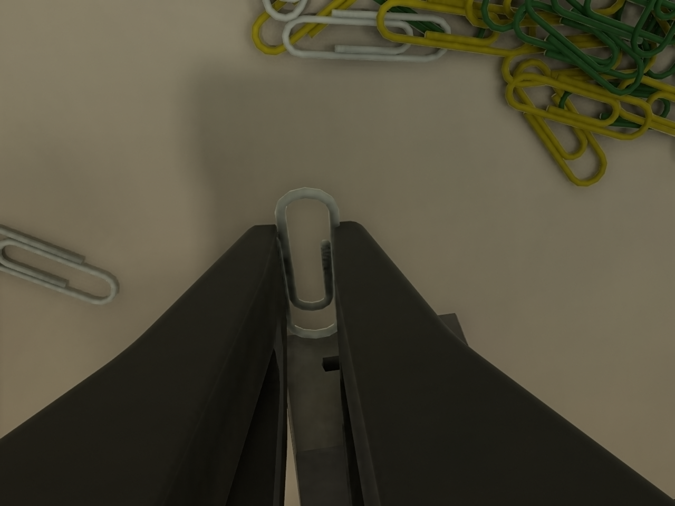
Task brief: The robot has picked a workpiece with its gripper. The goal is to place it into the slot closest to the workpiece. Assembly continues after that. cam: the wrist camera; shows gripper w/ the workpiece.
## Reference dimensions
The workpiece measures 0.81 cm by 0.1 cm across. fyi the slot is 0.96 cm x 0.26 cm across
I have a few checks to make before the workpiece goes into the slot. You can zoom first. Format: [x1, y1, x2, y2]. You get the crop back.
[170, 200, 450, 480]
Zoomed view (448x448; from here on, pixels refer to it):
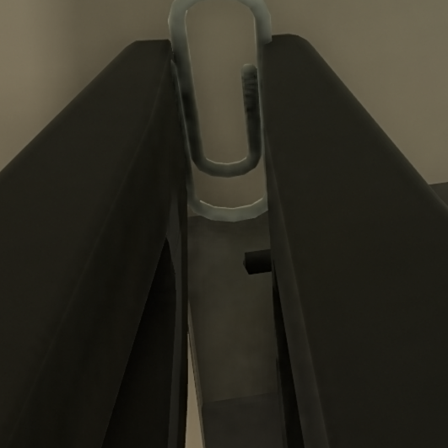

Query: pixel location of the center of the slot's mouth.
[296, 256]

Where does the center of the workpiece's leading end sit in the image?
[233, 218]

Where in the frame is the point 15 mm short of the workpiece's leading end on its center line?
[221, 114]

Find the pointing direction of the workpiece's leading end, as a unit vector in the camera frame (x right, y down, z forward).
[0.04, 0.62, 0.79]

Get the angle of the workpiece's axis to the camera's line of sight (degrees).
31°

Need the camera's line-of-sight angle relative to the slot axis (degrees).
39°

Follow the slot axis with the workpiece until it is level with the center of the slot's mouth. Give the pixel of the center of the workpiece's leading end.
[236, 263]

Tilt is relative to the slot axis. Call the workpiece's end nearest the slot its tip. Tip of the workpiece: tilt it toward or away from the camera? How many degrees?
Toward, 9°

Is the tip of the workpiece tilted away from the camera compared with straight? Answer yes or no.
yes

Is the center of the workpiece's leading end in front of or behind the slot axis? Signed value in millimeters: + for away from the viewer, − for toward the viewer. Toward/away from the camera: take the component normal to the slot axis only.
-0.5

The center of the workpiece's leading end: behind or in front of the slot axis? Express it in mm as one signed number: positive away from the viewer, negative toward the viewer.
-0.5

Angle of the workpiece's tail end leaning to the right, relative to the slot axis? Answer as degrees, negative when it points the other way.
-1

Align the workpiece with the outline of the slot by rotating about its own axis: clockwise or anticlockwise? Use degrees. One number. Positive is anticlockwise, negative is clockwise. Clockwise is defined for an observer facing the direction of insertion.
7
